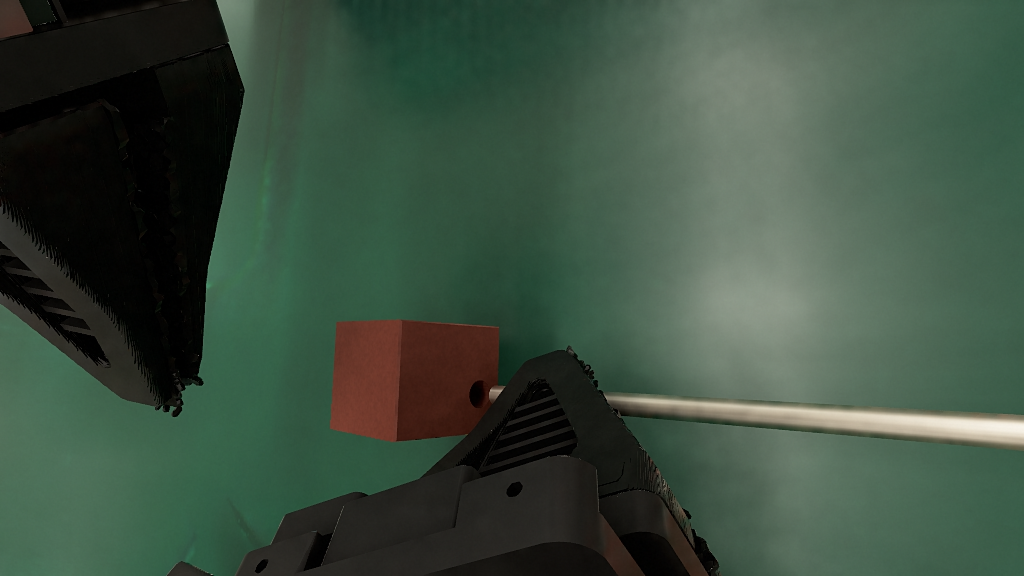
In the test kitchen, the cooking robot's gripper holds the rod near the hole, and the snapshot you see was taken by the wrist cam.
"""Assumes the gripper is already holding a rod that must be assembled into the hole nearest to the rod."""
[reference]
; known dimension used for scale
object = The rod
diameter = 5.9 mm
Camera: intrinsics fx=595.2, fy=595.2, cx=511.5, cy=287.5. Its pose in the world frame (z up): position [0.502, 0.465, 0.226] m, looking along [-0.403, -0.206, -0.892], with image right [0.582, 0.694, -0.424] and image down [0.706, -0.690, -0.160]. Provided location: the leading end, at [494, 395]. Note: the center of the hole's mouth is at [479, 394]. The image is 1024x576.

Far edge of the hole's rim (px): [489, 395]
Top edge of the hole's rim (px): [481, 380]
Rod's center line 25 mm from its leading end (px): [556, 399]
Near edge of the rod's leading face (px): [487, 394]
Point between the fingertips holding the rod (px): [553, 365]
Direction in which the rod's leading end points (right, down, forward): [-0.73, 0.07, 0.68]
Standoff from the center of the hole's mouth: 5 mm
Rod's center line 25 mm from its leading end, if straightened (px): [555, 400]
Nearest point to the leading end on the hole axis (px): [490, 395]
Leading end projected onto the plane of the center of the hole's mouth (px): [483, 394]
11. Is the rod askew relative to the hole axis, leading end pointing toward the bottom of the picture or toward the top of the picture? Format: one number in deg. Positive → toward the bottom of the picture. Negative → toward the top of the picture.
1
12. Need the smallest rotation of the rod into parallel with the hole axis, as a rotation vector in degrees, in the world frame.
[1, -1, -1]
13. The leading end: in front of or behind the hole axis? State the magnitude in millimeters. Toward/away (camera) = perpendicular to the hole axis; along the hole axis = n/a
2 mm behind
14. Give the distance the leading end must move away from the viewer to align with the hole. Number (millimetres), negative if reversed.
-2
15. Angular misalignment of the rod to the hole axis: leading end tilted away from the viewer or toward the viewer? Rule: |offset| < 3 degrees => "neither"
neither
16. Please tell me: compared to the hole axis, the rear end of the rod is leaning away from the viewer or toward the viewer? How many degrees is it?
1 degree away
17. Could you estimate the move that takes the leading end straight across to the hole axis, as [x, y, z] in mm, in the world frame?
[-0.3, -0.5, 1.6]
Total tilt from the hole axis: 1 degree
